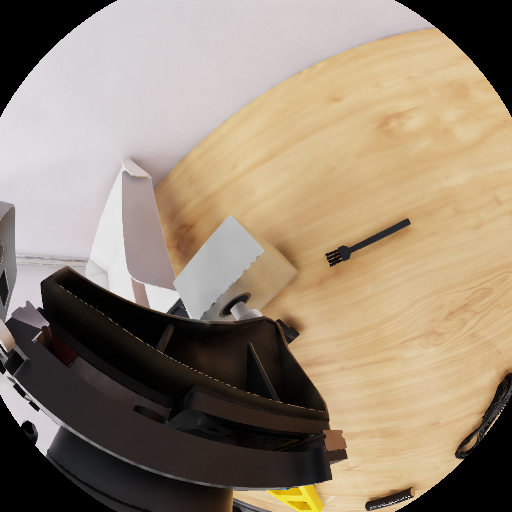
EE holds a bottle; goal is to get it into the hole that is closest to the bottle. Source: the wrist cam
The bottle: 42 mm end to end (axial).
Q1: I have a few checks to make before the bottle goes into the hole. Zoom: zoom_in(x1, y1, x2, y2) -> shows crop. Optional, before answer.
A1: zoom_in(190, 260, 290, 360)
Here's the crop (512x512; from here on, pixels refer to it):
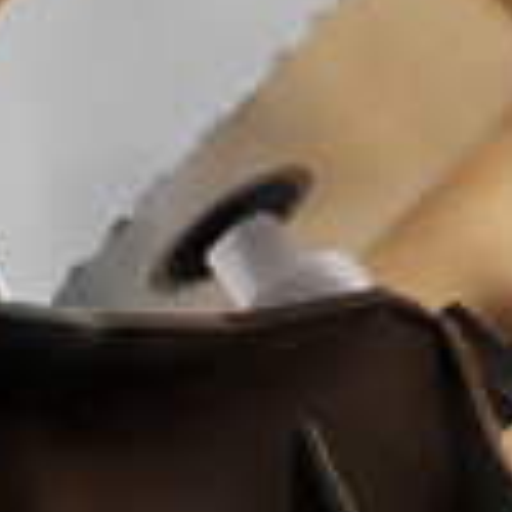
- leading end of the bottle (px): (240, 239)
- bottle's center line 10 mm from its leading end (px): (282, 292)
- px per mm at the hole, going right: 7.1
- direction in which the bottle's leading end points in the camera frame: [-0.61, -0.62, 0.49]
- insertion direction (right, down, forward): [-0.60, -0.66, 0.45]

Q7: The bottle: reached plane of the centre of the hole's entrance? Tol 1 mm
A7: yes
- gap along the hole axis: 0.7 mm
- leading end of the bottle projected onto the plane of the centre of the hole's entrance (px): (237, 236)

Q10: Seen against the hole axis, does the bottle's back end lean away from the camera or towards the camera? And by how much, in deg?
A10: towards, 3°

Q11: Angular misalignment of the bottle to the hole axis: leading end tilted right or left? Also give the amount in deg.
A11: left, 1°
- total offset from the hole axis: 2.7 mm
